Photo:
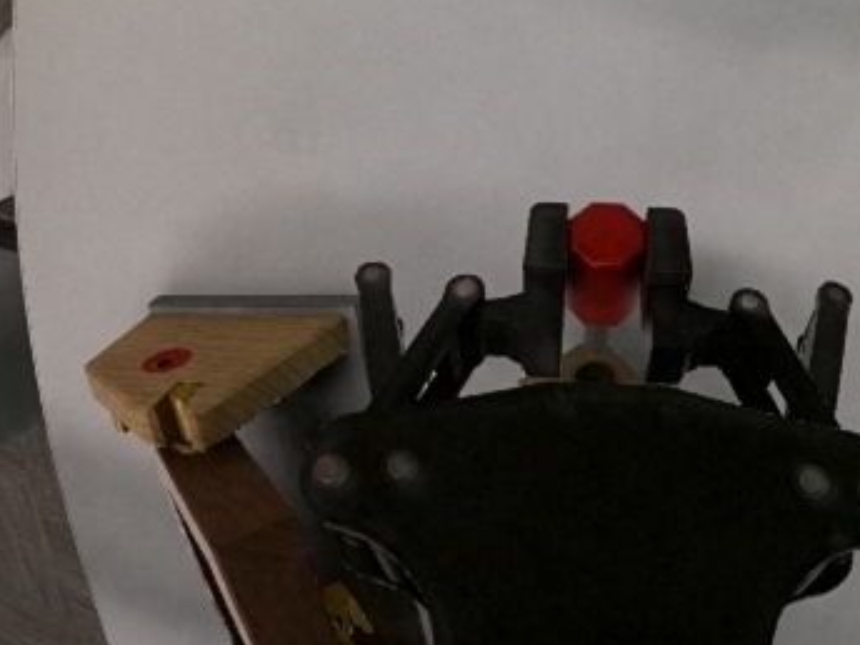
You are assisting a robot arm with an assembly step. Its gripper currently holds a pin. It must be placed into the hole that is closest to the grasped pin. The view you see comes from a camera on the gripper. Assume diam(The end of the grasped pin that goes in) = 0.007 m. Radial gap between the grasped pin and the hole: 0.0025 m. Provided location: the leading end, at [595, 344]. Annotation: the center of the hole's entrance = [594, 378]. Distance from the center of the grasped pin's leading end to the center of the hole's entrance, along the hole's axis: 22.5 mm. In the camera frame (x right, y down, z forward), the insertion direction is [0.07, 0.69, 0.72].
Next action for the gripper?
Swing the pin's back end 4° left and 15° away from the camera, pivoting on its leading end. Shift the pin 0.49 cm away from the camera. Then push it straight in.
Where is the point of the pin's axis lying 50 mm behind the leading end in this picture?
[606, 245]
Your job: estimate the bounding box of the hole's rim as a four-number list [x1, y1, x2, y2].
[574, 362, 615, 395]
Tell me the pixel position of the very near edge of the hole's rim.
[595, 395]
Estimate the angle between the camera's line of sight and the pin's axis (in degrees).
23°
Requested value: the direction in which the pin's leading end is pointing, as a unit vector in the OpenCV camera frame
[0.00, 0.49, 0.87]
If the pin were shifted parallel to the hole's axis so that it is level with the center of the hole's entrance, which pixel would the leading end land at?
[597, 392]
